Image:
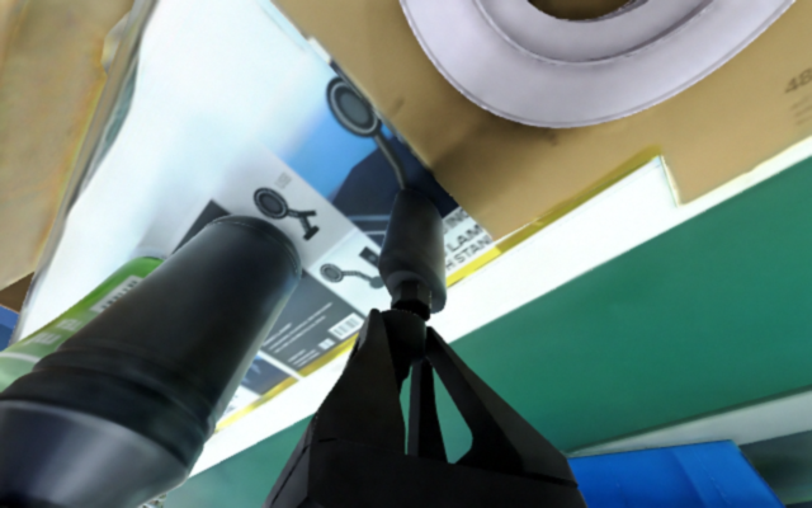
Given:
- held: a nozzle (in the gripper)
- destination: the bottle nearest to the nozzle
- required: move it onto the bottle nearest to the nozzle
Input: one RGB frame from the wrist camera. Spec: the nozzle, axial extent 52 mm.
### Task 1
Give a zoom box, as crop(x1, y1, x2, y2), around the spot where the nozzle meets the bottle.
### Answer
crop(330, 260, 460, 390)
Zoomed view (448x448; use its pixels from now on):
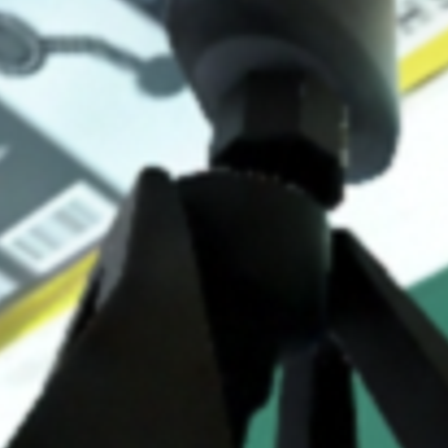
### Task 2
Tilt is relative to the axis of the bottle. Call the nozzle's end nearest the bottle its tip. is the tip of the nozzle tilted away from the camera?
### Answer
no
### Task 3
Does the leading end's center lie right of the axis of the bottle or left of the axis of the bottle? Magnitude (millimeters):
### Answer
5.0 mm left
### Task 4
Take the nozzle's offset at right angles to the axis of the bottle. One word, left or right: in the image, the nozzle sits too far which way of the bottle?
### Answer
left
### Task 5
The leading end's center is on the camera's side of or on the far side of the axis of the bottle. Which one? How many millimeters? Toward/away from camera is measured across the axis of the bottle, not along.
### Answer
0.8 mm to the camera's side
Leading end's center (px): (236, 218)
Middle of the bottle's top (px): (276, 182)
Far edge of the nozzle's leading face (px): (233, 260)
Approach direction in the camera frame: [0.08, -0.57, 0.82]
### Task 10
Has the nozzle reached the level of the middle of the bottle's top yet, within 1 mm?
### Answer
No
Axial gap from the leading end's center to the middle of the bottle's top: 8.4 mm
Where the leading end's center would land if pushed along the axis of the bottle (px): (242, 174)
